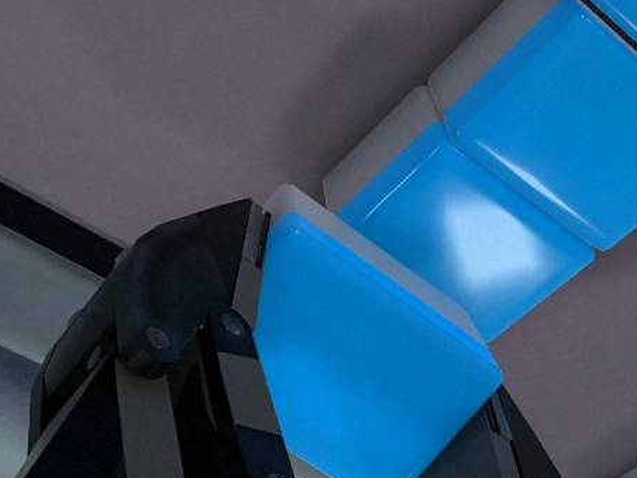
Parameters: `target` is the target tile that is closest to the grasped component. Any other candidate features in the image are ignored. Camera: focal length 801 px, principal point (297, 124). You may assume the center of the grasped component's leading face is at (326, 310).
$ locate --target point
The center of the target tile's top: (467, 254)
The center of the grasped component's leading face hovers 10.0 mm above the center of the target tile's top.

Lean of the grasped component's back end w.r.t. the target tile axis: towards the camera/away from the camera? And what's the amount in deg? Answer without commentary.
16° towards
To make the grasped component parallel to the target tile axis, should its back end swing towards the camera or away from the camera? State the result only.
Away
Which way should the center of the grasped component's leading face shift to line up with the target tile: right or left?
Right
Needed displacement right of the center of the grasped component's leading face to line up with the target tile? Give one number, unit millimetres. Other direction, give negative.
+32.8
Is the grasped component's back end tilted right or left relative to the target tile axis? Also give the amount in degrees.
5° right
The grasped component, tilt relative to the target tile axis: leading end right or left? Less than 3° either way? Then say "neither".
Left
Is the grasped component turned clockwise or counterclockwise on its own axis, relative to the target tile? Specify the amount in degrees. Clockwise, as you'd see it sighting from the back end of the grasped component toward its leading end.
1° counterclockwise
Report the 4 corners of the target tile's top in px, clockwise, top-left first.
(328, 250), (446, 139), (602, 258), (485, 350)
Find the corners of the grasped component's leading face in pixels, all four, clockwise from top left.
(284, 177), (470, 311), (366, 432), (179, 309)
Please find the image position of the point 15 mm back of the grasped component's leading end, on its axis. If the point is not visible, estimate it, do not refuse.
(334, 345)
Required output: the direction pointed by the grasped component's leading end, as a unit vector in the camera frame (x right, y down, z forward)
[-0.07, -0.23, 0.97]
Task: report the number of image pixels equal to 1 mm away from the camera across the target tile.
3.4
